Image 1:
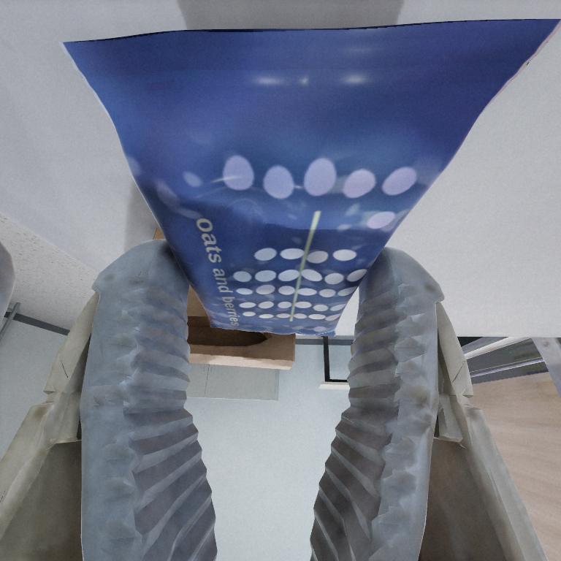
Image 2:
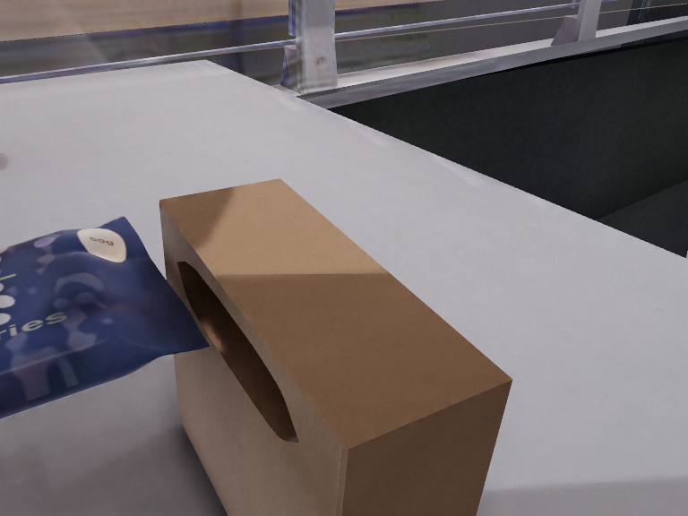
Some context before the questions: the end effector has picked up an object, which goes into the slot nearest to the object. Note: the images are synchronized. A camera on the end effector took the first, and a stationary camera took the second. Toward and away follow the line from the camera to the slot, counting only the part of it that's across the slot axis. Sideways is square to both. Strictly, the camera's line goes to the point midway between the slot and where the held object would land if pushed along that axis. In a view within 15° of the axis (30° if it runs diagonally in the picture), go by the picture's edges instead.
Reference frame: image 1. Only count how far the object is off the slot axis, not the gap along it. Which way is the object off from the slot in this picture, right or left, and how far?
Right, 31.3 mm

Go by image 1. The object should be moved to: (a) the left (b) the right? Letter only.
a

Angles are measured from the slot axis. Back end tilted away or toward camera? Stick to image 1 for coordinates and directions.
away

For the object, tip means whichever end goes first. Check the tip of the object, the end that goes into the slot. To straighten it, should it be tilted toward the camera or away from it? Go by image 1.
Away from it

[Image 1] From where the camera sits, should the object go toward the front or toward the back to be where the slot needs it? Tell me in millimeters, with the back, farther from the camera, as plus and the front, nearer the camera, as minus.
+14.0 mm

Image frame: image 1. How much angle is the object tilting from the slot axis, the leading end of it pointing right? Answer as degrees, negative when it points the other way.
-1

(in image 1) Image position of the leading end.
[272, 331]

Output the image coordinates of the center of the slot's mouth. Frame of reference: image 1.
[210, 330]

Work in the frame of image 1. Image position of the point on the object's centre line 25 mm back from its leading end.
[273, 313]

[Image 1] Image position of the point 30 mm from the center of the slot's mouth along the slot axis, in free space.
[196, 312]

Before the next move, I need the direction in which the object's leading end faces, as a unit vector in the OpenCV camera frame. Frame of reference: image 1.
[-0.04, 0.51, 0.86]

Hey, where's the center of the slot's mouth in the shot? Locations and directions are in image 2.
[227, 338]

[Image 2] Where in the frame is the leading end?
[163, 271]

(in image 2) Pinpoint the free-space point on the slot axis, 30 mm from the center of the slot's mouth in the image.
[85, 380]

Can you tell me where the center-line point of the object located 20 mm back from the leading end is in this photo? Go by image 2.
[82, 295]

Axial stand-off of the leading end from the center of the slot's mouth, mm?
3.7 mm

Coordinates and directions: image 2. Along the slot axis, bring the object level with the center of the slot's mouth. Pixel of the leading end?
[177, 268]

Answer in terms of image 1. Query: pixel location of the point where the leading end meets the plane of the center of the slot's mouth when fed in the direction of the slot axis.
[272, 333]

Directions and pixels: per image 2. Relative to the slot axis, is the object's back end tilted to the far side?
yes

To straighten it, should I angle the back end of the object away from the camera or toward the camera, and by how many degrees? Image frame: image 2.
Toward the camera, 2 degrees
